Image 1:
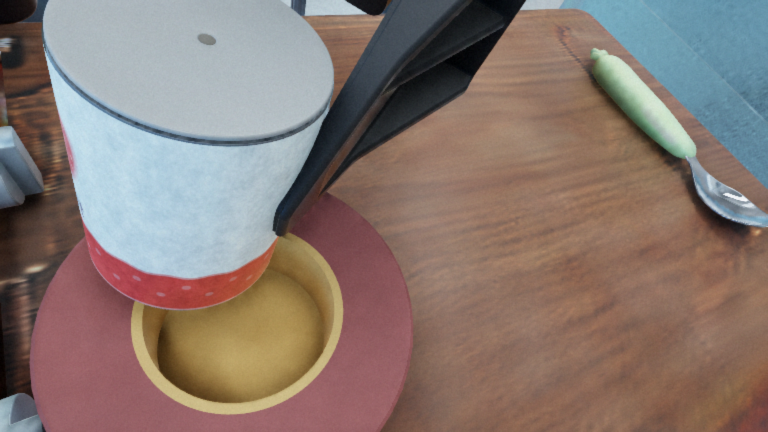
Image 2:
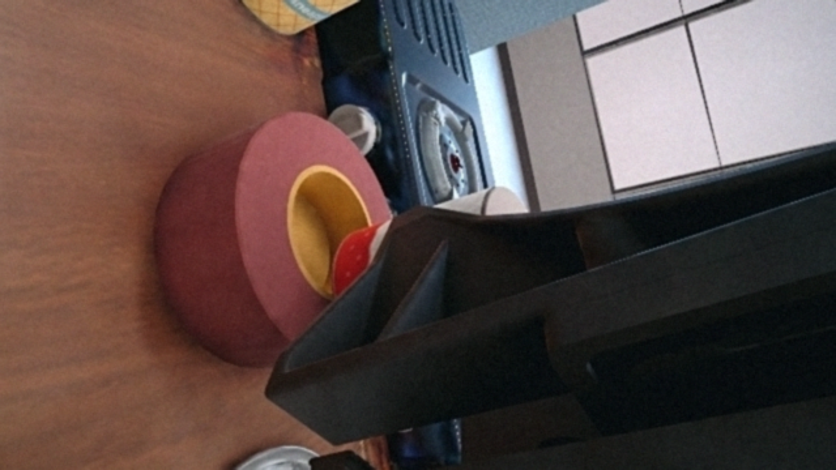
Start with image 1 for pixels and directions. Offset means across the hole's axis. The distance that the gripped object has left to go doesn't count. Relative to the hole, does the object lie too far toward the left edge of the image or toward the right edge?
It lies too far toward the left edge.
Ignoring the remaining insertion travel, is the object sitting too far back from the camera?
Yes.
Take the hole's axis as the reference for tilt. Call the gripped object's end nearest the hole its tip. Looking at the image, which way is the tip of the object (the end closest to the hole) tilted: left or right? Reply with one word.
left
